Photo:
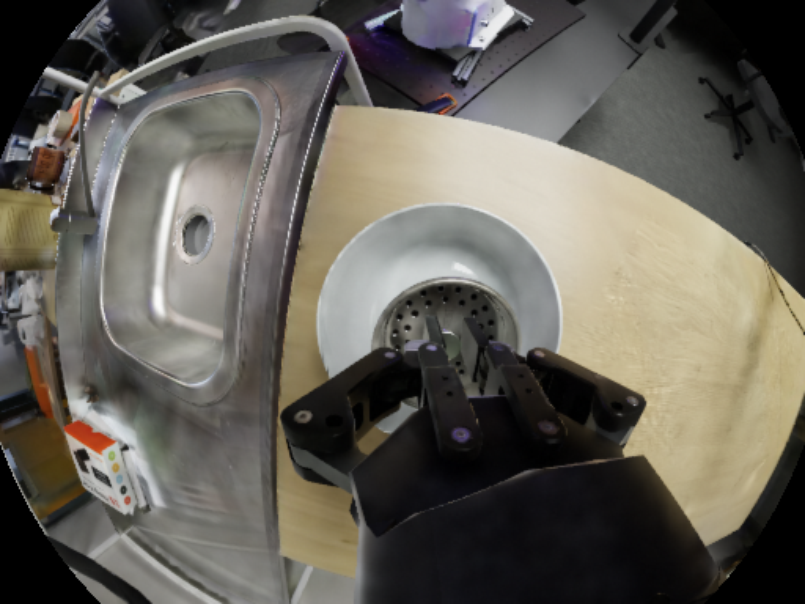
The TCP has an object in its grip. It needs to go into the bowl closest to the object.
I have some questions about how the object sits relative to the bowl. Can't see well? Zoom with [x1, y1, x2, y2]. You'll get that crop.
[250, 40, 730, 520]
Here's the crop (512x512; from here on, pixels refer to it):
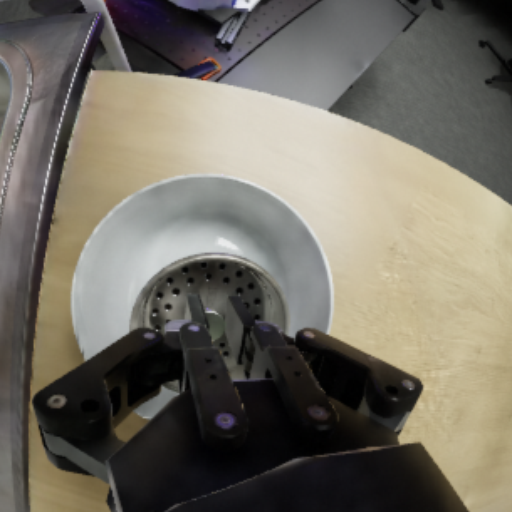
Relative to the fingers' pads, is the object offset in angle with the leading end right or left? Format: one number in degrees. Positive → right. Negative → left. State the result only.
2.8
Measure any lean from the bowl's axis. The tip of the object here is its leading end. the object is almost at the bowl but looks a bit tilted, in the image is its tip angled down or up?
its tip is angled up.
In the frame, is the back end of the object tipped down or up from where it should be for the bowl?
down
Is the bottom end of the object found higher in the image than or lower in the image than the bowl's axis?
Higher
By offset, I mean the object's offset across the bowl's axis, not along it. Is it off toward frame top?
Yes
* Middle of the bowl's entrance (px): (204, 310)
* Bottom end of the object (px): (207, 314)
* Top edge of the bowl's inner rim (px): (204, 175)
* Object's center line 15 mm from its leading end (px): (209, 326)
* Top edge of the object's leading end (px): (209, 257)
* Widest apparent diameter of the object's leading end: 116 px
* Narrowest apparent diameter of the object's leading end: 104 px
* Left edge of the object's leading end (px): (148, 314)
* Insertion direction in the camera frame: [0.10, -0.08, 0.99]
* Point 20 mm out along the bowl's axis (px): (205, 317)
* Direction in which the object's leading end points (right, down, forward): [0.04, -0.33, 0.94]
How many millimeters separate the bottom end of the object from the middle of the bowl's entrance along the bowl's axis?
Hard to tell from nearly end-on: about 21 to 42 mm. A look from the side would help.
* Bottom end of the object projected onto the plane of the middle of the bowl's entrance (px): (205, 306)
